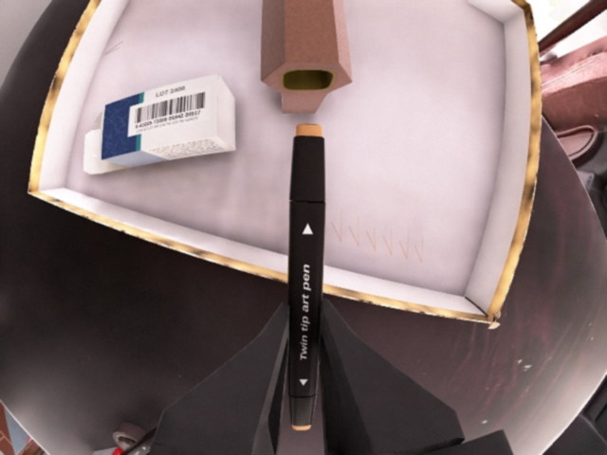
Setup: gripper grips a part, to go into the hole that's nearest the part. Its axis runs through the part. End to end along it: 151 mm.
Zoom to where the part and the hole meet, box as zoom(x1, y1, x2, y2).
zoom(180, 20, 400, 240)
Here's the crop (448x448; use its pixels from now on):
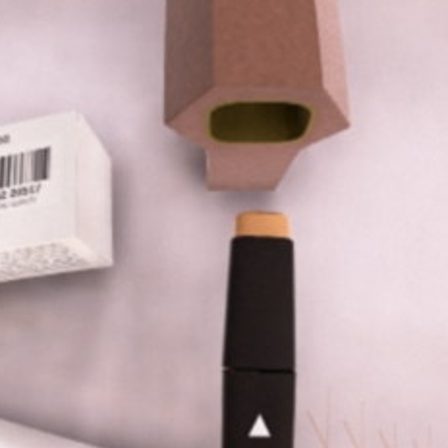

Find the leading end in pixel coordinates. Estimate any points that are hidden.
(261, 217)

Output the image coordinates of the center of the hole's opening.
(259, 124)

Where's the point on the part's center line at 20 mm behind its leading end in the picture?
(259, 317)

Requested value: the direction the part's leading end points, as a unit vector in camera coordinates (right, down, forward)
[0.02, -0.99, -0.13]

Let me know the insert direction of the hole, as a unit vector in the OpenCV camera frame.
[-0.03, -0.99, -0.12]

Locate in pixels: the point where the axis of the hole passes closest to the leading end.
(263, 217)

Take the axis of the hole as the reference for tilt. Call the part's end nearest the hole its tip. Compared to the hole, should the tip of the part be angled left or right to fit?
Left.

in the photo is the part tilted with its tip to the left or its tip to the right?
right
